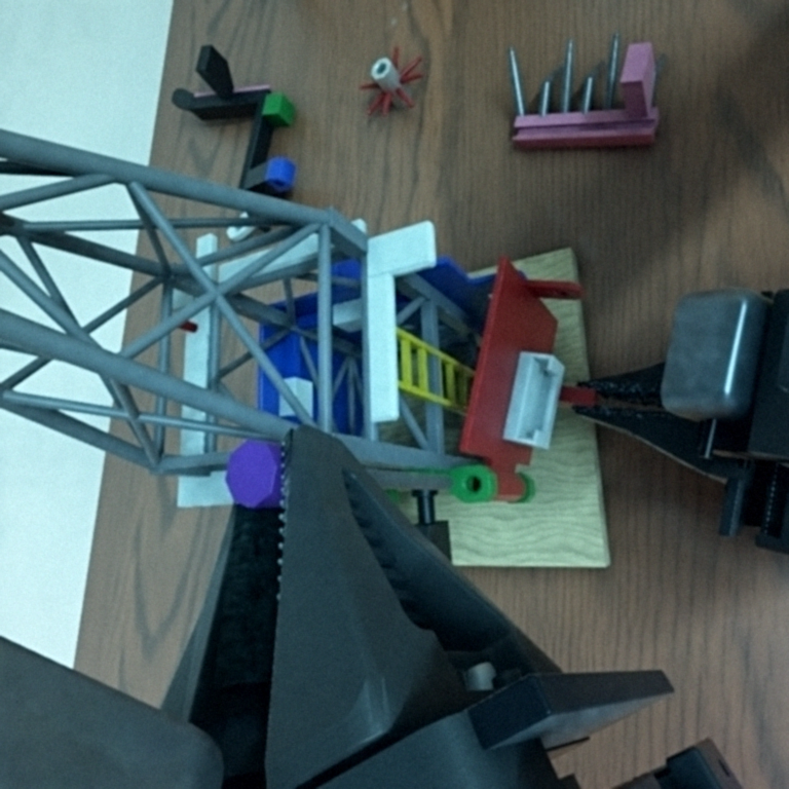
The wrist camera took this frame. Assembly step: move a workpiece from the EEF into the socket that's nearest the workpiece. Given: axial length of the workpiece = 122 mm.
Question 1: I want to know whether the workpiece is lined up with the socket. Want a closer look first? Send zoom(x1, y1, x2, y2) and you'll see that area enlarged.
zoom(400, 410, 510, 520)
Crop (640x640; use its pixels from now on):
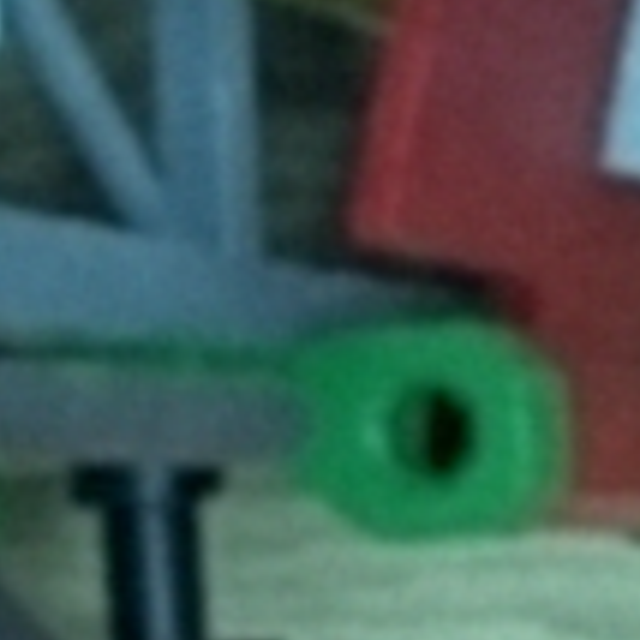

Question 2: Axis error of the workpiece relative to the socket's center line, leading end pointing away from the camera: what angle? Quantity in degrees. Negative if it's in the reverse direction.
1
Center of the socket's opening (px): (420, 432)

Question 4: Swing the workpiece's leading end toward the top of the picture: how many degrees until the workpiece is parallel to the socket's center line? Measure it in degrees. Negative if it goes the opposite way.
-1

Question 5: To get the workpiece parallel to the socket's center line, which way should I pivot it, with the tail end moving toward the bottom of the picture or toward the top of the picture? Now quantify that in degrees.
1 degree up
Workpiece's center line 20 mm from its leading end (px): (189, 418)
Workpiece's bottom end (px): (304, 423)
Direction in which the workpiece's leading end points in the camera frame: [0.48, 0.15, 0.87]
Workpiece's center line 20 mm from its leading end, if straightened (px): (186, 413)

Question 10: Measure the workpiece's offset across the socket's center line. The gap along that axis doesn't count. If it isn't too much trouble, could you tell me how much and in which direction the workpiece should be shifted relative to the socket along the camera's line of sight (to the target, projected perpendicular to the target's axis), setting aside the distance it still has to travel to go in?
4.5 mm toward the camera

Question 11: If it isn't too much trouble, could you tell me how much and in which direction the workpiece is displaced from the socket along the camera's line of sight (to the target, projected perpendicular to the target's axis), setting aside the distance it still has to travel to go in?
4.5 mm away from the camera
